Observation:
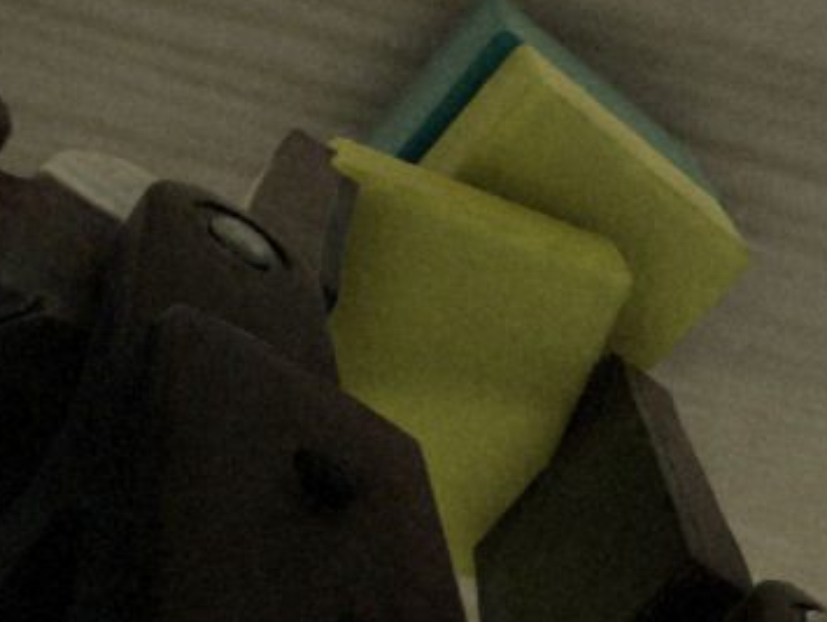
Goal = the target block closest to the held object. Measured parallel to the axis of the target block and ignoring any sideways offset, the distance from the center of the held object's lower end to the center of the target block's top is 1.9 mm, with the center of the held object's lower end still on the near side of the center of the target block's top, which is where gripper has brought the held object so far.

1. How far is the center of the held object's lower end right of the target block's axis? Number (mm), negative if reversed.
-12.2

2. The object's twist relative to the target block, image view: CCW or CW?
CCW

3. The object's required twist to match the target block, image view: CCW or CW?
CW

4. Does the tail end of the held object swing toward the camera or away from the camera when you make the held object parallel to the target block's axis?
away

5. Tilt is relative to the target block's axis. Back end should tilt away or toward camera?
away

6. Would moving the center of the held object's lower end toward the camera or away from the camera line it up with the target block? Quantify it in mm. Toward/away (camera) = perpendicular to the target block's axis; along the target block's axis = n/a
toward, 1.7 mm

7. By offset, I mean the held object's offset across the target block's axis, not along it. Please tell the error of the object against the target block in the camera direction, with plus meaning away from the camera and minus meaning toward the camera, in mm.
+1.7 mm

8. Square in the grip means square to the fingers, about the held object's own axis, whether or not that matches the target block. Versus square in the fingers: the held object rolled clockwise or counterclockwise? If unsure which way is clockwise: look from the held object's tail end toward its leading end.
counterclockwise
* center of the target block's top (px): [538, 299]
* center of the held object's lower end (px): [413, 342]
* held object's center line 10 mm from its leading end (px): [414, 383]
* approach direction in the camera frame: [-0.06, -0.38, 0.92]
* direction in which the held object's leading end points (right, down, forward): [-0.07, -0.31, 0.95]
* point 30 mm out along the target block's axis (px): [578, 460]
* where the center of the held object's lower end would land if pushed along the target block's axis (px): [412, 333]
